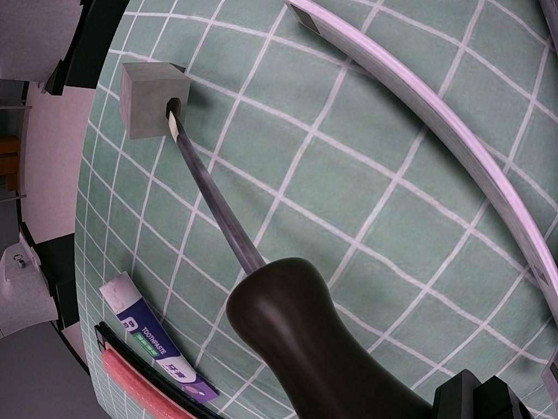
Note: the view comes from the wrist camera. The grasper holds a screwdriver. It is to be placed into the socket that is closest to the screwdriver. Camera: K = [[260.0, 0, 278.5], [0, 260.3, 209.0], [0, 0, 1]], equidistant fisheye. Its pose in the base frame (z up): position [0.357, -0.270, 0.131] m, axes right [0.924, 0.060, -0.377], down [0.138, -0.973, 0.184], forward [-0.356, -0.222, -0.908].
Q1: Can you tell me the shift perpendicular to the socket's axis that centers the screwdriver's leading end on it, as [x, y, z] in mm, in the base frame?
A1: [2.2, 2.9, -1.2]
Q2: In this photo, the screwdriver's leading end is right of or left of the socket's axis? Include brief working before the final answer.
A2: Leading end at (170, 117), socket at (173, 109)
Gap along the axis ≈ 2.9 mm
Pushed straight in, it lands at (168, 115)
Its miss has a component of 6.3 px left
Scale that way ≈ 1.91 px/mm
Offset = 6.3 / 1.91 = 3.3 mm
Answer: Left
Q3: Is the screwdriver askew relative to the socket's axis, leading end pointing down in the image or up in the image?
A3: Down
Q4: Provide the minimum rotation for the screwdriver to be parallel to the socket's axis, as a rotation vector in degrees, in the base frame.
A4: [2, 5, 1]
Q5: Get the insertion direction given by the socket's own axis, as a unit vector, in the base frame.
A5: [-0.81, 0.47, -0.35]
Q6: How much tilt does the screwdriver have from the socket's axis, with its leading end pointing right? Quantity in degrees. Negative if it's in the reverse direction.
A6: 5
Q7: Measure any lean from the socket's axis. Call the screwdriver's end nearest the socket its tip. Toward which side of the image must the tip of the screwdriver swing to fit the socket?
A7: Left
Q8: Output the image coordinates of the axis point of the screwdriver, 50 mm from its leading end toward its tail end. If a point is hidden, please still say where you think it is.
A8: (197, 169)
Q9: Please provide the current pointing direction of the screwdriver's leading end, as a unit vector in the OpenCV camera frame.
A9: [-0.52, -0.64, 0.57]
